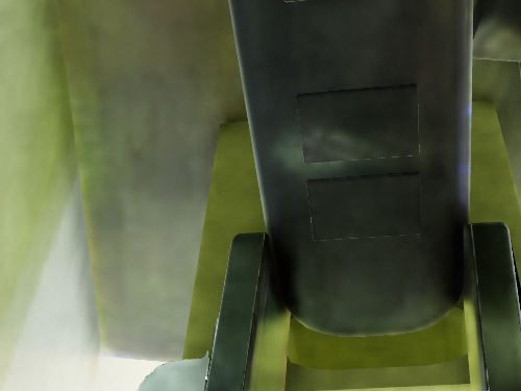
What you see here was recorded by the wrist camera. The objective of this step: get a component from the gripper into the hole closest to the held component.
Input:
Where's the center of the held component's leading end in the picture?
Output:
[374, 325]

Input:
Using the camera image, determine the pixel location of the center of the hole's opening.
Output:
[376, 336]

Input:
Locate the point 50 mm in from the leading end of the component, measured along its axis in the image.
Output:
[355, 90]

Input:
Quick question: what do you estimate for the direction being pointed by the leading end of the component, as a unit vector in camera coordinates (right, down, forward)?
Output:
[0.12, 0.82, 0.56]

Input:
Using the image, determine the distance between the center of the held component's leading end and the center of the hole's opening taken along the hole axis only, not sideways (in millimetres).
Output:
4 mm

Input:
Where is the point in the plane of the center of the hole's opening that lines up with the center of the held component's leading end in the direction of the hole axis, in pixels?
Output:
[375, 336]

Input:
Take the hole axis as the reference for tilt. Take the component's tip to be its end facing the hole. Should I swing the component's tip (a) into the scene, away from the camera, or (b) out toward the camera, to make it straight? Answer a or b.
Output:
a

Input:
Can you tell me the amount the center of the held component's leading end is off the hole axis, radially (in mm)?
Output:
0 mm
